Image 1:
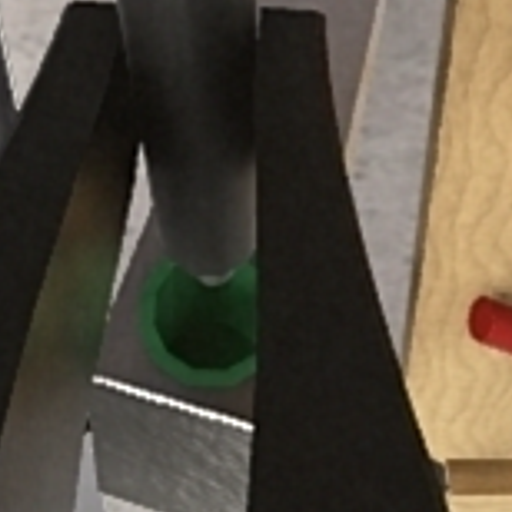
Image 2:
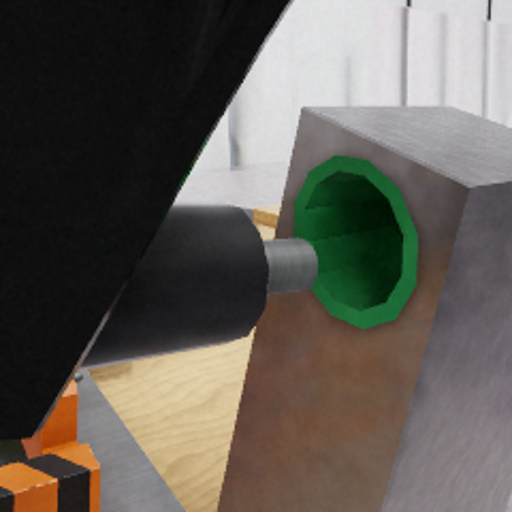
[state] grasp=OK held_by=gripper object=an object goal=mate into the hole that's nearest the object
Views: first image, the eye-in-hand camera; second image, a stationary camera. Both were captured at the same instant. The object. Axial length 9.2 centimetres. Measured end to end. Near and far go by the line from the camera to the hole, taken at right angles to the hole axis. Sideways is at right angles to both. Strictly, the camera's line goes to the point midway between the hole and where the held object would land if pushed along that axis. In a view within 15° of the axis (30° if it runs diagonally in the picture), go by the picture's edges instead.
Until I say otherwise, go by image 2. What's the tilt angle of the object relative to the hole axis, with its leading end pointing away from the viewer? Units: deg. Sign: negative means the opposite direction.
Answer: 5
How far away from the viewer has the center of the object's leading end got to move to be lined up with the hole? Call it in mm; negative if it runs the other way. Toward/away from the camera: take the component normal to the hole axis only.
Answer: -0.8
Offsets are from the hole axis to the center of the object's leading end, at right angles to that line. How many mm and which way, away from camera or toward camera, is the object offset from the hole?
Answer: 0.8 mm away from the camera.
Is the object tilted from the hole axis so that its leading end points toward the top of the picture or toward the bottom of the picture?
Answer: down
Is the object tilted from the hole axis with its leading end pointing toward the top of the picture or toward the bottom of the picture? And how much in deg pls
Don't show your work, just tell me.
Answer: down, 5°
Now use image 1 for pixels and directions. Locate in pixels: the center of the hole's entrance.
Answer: (212, 308)
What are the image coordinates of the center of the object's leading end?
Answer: (214, 264)
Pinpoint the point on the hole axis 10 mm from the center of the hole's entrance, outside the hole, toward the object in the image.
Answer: (213, 268)
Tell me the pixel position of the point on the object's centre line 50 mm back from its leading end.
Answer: (193, 48)
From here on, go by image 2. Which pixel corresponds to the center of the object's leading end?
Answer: (301, 264)
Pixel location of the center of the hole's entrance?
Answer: (348, 239)
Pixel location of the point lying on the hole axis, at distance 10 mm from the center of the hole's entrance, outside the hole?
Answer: (289, 250)
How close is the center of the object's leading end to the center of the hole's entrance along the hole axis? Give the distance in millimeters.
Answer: 8.0 mm
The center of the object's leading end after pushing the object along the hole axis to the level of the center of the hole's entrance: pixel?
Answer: (347, 254)
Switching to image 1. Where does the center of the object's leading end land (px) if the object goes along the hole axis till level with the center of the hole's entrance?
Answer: (214, 295)
